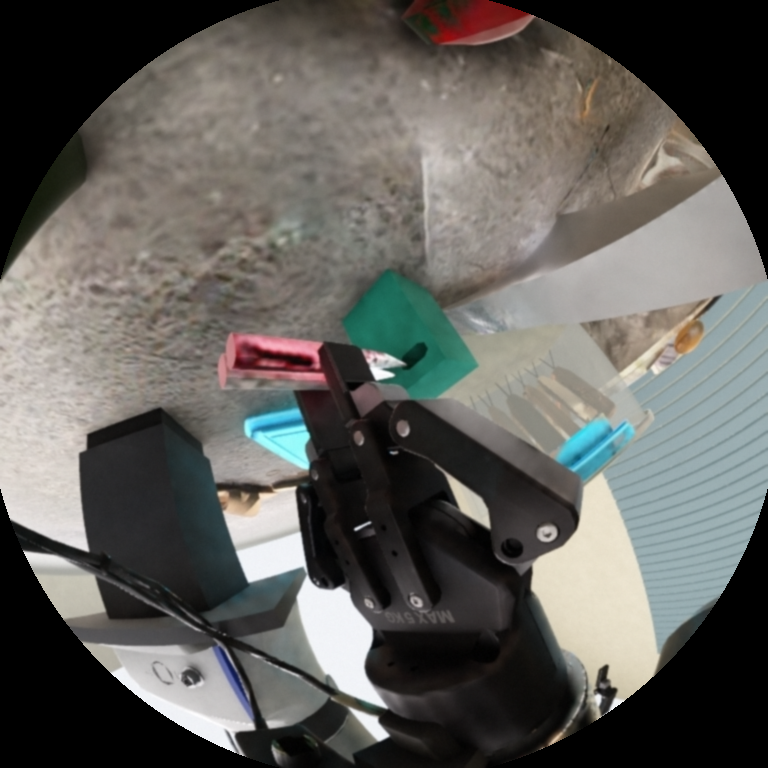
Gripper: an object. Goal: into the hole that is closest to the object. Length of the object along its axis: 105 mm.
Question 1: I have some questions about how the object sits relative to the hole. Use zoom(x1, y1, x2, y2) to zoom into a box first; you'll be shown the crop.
zoom(270, 270, 440, 440)
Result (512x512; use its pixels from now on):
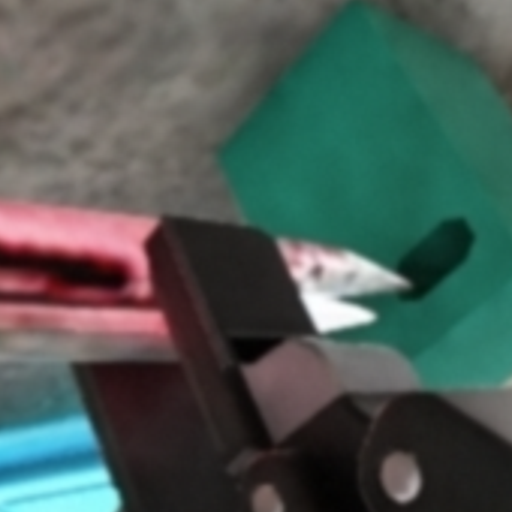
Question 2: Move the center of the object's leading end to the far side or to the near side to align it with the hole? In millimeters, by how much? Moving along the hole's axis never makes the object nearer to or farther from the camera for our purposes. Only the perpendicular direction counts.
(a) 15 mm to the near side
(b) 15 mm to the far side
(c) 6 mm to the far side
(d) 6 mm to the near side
d
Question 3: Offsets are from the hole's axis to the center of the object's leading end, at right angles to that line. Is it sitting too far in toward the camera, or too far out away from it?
Too far out away from it
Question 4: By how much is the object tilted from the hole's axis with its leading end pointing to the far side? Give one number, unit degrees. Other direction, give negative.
0
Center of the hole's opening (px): (431,260)
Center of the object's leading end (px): (392,301)
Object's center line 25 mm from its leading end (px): (309,294)
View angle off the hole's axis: 36 deg
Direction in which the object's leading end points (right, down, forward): [0.65, 0.01, 0.76]
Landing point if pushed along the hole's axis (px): (402,302)
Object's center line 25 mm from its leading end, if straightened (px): (308,292)
